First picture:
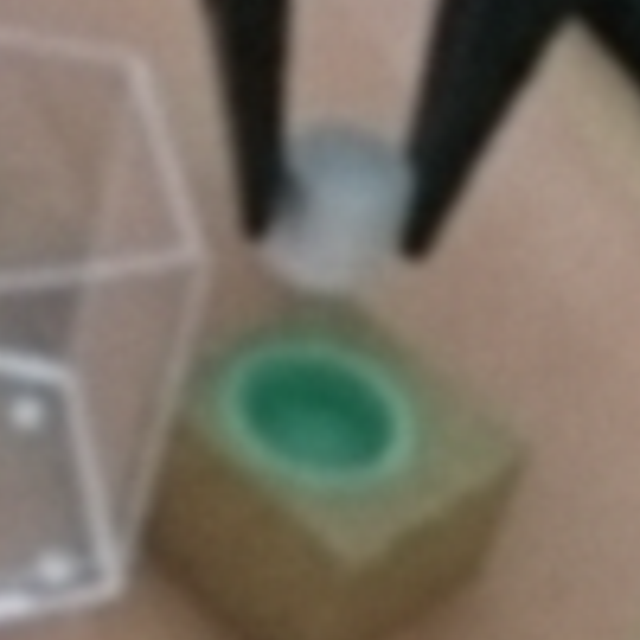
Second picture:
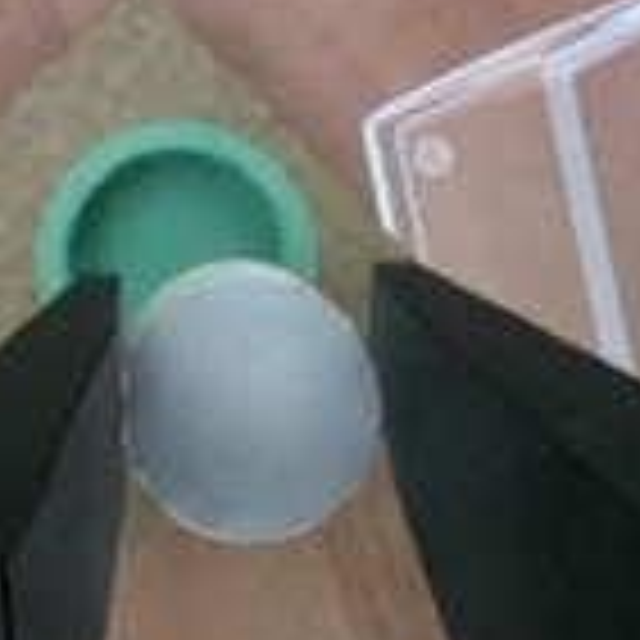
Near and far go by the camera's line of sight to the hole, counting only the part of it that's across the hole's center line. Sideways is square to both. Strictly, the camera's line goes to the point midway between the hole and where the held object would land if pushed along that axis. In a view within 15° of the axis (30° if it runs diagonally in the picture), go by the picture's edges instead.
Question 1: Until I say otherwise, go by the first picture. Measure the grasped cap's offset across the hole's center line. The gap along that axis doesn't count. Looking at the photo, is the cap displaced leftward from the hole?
Yes

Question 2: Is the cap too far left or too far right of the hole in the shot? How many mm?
Left, 8 mm

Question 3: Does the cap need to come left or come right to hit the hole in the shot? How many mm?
Right, 8 mm

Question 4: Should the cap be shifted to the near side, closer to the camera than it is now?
Yes
